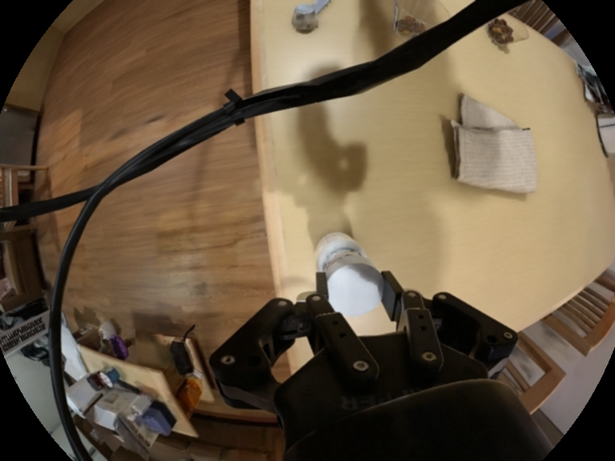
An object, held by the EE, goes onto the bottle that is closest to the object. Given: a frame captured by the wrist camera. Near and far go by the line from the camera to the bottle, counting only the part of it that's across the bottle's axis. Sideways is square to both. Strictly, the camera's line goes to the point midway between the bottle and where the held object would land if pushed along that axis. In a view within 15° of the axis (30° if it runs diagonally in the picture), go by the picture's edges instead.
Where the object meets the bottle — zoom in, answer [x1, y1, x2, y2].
[310, 230, 410, 330]
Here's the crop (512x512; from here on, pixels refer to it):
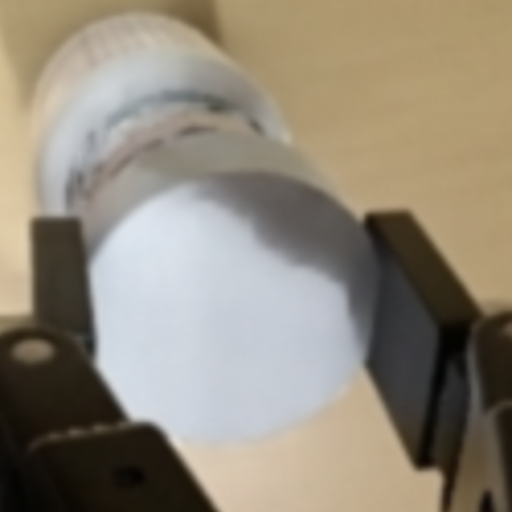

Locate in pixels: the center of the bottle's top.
(201, 238)

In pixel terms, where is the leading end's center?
(216, 266)

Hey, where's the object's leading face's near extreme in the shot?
(154, 146)

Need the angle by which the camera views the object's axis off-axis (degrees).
27

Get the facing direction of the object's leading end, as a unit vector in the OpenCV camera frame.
[0.05, -0.22, 0.98]

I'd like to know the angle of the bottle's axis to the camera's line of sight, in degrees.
21

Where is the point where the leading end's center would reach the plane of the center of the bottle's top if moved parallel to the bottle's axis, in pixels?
(202, 238)

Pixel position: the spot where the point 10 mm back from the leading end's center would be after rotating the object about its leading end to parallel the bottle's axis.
(228, 289)

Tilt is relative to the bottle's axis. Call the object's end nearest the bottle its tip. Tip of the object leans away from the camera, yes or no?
No

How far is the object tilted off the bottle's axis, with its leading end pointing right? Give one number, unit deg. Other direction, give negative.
+4

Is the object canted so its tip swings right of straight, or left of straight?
Right

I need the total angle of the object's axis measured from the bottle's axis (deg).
6
